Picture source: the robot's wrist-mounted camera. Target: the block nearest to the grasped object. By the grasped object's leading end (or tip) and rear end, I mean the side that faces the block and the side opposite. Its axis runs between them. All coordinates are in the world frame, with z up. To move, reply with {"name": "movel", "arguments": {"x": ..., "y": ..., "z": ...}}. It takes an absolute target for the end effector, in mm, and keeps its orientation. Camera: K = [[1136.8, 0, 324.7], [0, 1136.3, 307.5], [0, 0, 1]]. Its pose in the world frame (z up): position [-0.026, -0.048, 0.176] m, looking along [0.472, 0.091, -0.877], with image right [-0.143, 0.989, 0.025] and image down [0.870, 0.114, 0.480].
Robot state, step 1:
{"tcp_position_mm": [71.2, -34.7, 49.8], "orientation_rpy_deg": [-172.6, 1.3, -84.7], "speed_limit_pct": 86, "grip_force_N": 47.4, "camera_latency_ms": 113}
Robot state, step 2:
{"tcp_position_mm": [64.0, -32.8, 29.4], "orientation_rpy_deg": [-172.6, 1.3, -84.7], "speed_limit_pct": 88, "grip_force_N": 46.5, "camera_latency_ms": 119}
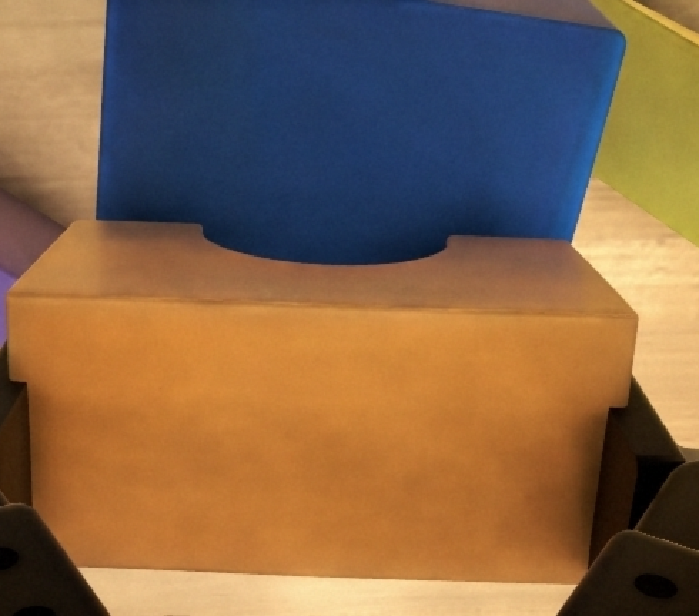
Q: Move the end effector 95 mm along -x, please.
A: {"name": "movel", "arguments": {"x": -31.0, "y": -32.8, "z": 29.4}}
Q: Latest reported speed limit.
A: 88%
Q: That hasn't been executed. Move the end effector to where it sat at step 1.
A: {"name": "movel", "arguments": {"x": 71.2, "y": -34.7, "z": 49.8}}
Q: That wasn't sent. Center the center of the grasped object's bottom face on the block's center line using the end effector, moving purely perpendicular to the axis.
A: {"name": "movel", "arguments": {"x": 49.3, "y": -31.4, "z": 29.4}}
